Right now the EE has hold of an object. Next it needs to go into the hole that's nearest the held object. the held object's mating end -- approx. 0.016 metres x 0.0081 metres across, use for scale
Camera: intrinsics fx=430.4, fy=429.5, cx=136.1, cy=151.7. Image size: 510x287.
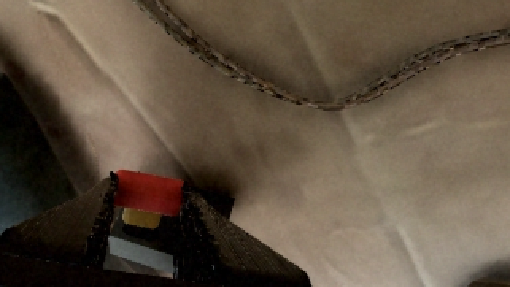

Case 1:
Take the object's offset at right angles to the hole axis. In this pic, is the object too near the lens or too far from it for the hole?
Too near
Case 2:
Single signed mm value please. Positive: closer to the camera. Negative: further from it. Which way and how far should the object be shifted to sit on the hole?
-2
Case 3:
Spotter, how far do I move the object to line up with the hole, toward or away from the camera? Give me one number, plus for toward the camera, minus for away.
-2 mm
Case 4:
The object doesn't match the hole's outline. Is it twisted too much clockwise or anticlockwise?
anticlockwise
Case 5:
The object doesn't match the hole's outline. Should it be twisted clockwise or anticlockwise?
clockwise
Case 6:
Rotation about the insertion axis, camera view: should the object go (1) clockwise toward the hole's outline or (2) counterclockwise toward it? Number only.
1
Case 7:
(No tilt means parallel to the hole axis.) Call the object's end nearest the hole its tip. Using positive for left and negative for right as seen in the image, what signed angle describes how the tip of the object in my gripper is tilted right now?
5.9°
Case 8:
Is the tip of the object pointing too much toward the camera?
No
